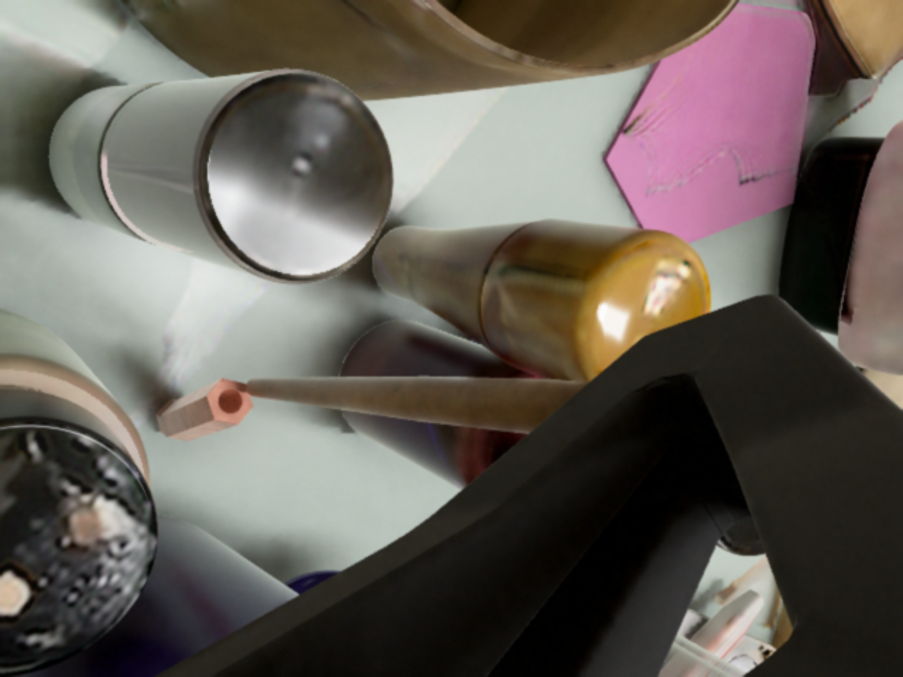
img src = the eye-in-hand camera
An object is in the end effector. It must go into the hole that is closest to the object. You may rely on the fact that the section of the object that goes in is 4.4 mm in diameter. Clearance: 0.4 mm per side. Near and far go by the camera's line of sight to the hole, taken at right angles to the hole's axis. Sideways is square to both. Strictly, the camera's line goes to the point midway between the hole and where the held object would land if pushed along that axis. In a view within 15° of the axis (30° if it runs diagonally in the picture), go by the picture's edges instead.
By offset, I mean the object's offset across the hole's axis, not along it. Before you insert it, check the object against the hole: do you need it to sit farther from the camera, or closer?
Closer
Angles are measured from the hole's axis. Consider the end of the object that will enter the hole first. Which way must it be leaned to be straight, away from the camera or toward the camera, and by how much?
Toward the camera, 4°
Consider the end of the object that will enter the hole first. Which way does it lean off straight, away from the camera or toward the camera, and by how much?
Away from the camera, 4°
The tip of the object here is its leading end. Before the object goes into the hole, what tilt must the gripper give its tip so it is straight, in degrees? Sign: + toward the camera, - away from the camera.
+4°
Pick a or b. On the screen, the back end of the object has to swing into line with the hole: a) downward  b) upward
b
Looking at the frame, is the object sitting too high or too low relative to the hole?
Too high
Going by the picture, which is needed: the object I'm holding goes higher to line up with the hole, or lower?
lower
